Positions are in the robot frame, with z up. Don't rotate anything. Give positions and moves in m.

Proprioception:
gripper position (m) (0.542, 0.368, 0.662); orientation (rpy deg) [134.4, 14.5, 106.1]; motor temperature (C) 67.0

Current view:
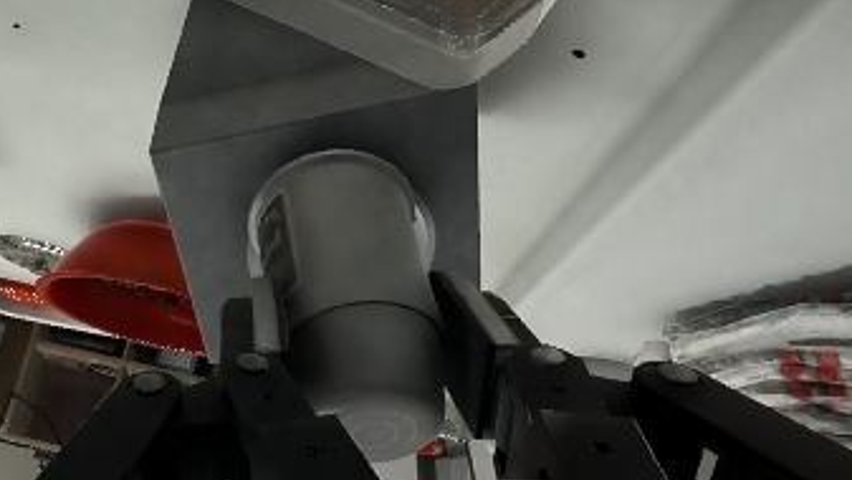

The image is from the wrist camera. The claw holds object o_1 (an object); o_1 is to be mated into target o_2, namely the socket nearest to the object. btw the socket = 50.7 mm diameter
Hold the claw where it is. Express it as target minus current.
(0.000, 0.000, 0.000)
